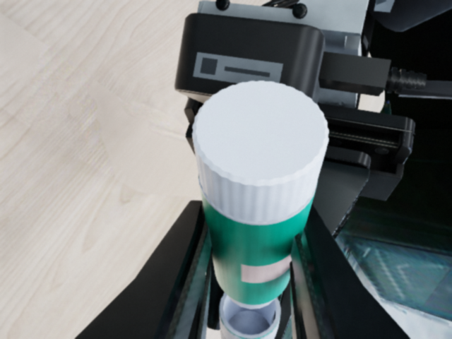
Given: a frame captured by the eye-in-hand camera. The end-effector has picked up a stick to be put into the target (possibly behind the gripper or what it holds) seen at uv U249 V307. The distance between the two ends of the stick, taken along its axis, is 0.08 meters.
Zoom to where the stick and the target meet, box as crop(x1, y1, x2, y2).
crop(100, 69, 370, 339)
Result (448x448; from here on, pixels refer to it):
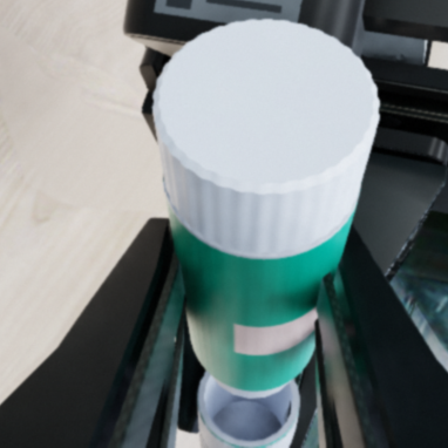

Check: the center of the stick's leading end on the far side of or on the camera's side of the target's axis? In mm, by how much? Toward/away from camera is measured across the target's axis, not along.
camera's side, 3 mm

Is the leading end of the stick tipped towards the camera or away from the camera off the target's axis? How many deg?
away, 9°

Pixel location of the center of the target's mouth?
[248, 396]

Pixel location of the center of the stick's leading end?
[251, 348]

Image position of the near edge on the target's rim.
[245, 441]

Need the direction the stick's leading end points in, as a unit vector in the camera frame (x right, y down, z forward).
[0.04, 0.56, 0.83]

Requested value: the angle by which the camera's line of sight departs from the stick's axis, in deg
19°

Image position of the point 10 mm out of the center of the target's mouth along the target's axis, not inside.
[249, 377]

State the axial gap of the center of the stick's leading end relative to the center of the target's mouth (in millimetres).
29 mm

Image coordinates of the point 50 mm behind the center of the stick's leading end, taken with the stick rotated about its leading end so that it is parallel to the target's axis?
[261, 187]

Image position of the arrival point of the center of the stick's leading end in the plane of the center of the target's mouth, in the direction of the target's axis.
[248, 408]
